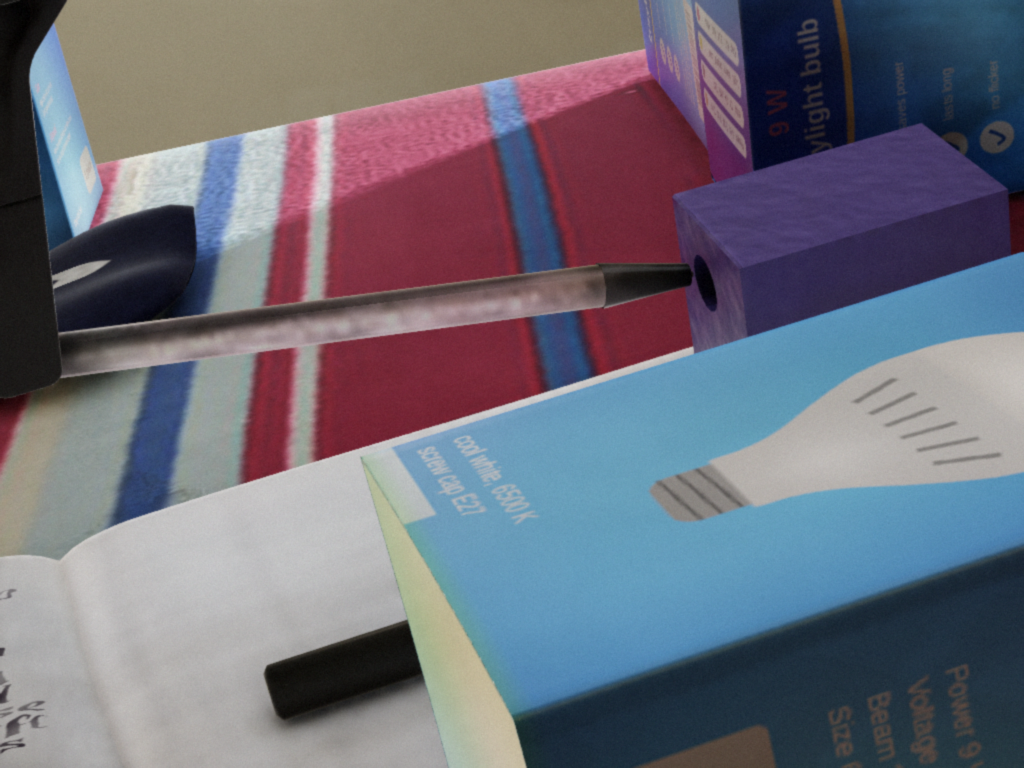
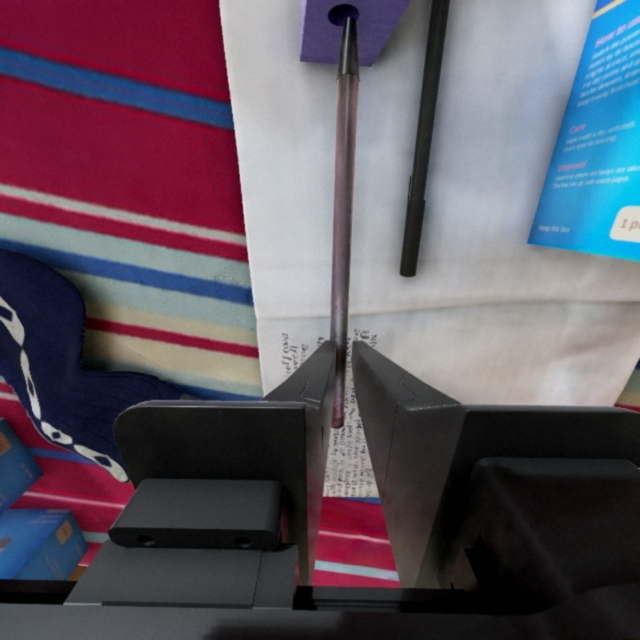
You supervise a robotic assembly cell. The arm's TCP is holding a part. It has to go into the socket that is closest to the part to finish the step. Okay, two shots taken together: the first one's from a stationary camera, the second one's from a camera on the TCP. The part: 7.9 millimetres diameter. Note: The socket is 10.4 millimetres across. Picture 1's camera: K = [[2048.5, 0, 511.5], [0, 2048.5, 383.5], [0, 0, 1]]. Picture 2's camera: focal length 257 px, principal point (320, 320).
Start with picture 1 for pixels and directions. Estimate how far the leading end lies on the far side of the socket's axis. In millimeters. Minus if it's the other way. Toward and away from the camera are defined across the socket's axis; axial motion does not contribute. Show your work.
Picture 1: leading end at (693, 273), socket at (705, 283)
Picture 2: leading end at (350, 18), socket at (343, 15)
Let g be the gap along the axis, d the offset away from picture 1's camera, and s the offset downward in picture 1
s ≈ -2.2 mm
In picture 1 it looks 1.5 mm out along the axis: 0.96 g + 0.27 d = 1.5
In picture 2 it looks 2.2 mm across the axis (right is positive): -0.95 d + 0.32 s = 2.2
Solving: g = 2.4 mm, d = -3.1 mm
Answer: -3.1

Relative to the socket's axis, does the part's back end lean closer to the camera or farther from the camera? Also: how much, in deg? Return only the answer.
Closer, 3°

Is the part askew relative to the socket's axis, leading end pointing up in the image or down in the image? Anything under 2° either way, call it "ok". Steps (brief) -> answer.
Leading end at (693, 273)
50 mm back along its center line: (412, 310)
If it were straight, that would be at (419, 354)
The difference has a component of 44.7 px up in the image
At about 5.92 px/mm, that's 44.7 / 5.92 = 7.6 mm
Its back end leans asin(7.6 / 50) = 9° that way, so its leading end points down in the image
Answer: Down
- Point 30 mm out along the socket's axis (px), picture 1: (544, 331)
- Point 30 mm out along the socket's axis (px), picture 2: (340, 125)
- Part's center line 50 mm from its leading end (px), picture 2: (344, 187)
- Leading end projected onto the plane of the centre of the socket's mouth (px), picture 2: (350, 8)
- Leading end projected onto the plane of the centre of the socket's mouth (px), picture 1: (706, 269)

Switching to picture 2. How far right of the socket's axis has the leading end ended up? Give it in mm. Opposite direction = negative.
2.2

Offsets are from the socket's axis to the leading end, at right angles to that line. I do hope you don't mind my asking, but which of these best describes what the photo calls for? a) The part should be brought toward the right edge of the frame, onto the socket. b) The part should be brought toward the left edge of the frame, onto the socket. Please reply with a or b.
b

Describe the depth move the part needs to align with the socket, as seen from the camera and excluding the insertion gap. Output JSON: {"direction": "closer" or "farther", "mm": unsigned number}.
{"direction": "farther", "mm": 3.1}

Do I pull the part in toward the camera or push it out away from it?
Push it out away from the camera, 3.1 mm.
